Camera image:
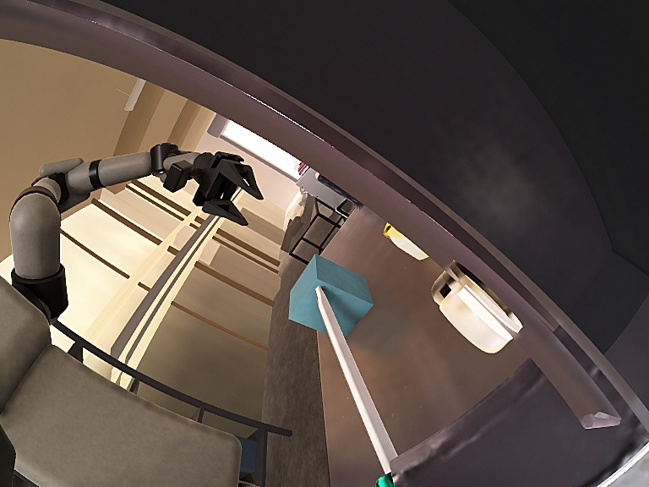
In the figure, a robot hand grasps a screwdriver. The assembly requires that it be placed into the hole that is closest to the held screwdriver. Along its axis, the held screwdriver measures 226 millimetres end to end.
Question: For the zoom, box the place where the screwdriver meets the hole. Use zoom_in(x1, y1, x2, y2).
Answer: zoom_in(270, 230, 370, 330)
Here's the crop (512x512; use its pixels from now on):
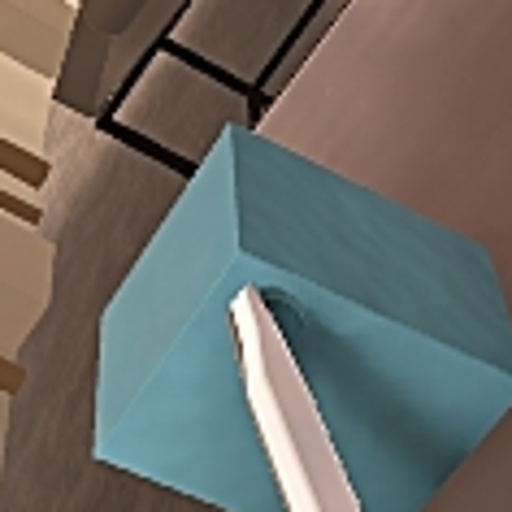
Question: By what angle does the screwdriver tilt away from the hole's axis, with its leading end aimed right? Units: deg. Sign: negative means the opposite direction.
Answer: -9
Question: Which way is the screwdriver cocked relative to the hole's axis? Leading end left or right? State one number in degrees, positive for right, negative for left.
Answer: -9
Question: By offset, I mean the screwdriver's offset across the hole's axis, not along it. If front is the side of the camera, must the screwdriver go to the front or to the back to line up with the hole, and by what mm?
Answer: To the back, 8.9 mm.
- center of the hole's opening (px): (266, 327)
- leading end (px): (239, 298)
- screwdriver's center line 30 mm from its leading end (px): (289, 437)
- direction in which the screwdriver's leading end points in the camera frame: [-0.23, -0.43, 0.88]
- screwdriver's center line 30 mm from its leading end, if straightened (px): (248, 443)
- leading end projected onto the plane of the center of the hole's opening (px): (237, 278)
